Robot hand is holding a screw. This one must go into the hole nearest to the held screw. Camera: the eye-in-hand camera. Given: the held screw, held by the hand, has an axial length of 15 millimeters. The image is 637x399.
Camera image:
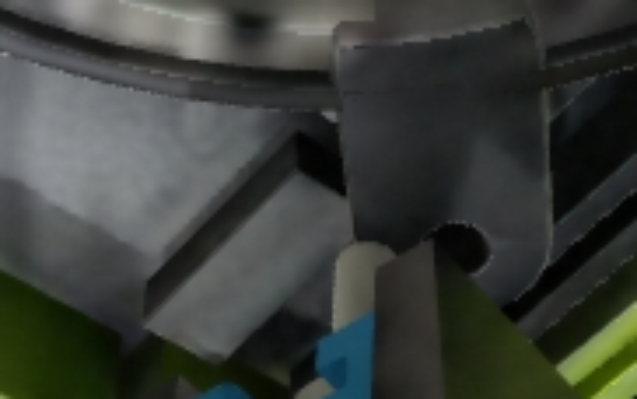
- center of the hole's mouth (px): [454, 252]
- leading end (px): [368, 262]
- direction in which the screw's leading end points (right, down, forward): [0.04, -0.49, 0.87]
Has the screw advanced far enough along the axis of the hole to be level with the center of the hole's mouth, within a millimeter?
yes
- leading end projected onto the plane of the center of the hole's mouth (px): [367, 256]
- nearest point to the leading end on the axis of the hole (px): [455, 257]
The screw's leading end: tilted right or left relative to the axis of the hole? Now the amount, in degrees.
4.5° right
